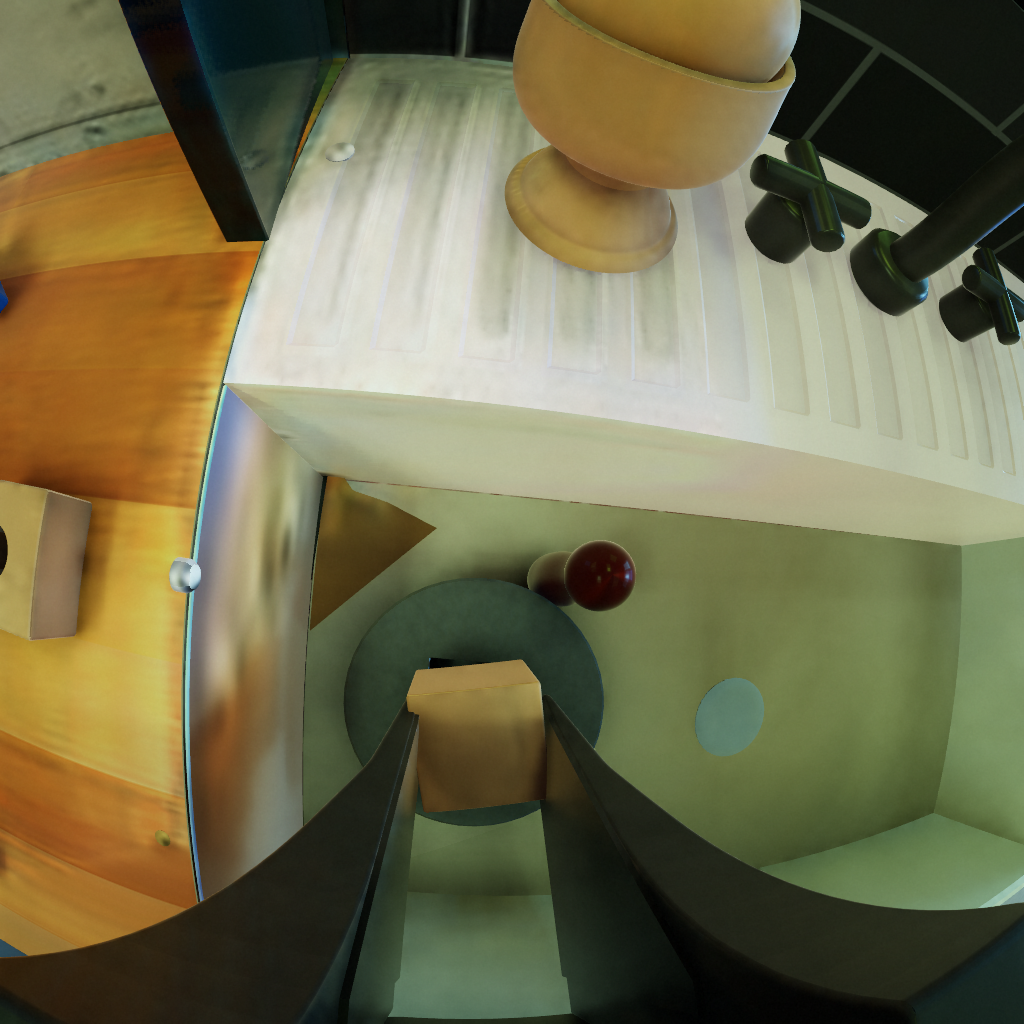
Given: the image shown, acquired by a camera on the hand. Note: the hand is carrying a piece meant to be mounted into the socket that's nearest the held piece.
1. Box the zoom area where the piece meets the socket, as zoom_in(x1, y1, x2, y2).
zoom_in(370, 610, 560, 800)
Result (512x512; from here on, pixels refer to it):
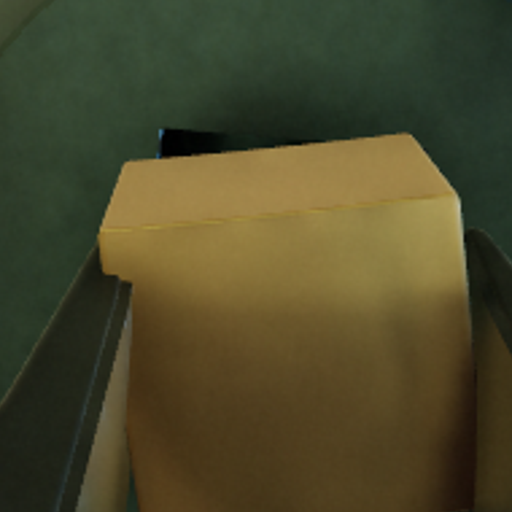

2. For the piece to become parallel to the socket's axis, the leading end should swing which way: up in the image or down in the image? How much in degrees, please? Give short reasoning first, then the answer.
Leading end at [283, 283]
20 mm back along its center line: [292, 344]
If it were straight, that would be at [295, 337]
The difference has a component of 7.4 px down in the image
At about 10.49 px/mm, that's 7.4 / 10.49 = 0.7 mm
Its rear end leans asin(0.7 / 20) = 2° that way, so its leading end points up in the image
=> 2° down

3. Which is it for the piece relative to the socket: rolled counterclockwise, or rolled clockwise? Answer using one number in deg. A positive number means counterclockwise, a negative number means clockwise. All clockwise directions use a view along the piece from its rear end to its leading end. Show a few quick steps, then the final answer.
Across its leading end, its midline runs from [139, 297] to [426, 266]
Matched to the socket, that would run from [138, 270] to [426, 292]
So it's rolled about 11° counterclockwise
=> 11

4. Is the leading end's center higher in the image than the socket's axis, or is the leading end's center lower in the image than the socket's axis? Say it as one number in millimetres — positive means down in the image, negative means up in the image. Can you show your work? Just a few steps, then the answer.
Leading end at [283, 283], socket at [284, 268]
Gap along the axis ≈ 13.4 mm
Pushed straight in, it lands at [276, 254]
Its miss has a component of 13.4 px up in the image
Scale that way ≈ 8.49 px/mm
Offset = 13.4 / 8.49 = 1.6 mm
=> -1.6

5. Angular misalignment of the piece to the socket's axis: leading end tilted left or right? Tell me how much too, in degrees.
1° right

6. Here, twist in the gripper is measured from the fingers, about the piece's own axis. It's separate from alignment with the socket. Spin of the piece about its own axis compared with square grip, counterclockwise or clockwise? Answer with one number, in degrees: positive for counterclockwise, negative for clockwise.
9

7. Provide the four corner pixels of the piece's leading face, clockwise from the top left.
[122, 160], [412, 131], [439, 394], [157, 425]

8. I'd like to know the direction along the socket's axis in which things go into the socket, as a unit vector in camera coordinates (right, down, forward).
[-0.12, 0.14, 0.98]

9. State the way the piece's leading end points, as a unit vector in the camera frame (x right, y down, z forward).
[-0.11, 0.11, 0.99]
